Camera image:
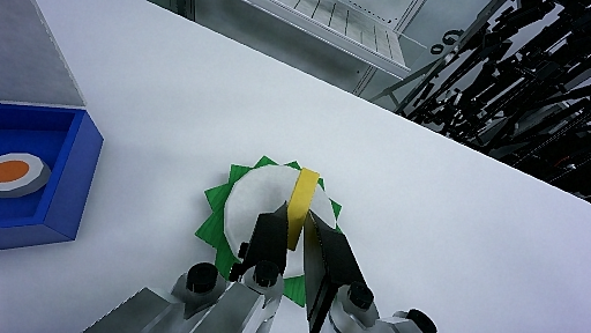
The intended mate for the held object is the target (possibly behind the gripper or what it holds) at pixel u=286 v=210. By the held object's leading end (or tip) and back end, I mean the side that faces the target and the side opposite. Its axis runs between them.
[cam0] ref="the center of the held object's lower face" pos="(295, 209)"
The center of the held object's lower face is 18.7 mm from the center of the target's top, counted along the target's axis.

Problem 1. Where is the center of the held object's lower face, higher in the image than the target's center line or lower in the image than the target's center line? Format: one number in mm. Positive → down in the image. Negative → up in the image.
6.6

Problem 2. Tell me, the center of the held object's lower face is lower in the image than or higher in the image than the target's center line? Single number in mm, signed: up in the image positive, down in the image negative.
-6.6

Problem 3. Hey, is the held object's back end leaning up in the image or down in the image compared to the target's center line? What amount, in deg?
Down, 11 degrees

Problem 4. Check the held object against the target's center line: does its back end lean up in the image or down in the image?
Down

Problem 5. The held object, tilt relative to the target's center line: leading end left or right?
Right

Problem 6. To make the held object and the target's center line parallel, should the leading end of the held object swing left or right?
Left

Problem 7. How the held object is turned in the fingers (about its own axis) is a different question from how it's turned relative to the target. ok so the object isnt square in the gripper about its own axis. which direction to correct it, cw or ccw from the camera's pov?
ccw

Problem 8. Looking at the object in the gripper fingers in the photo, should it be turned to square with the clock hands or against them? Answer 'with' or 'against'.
against
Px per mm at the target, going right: 1.5
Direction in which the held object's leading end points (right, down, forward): [-0.18, 0.40, 0.90]
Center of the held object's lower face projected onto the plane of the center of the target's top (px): (285, 220)
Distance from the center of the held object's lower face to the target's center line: 6.6 mm
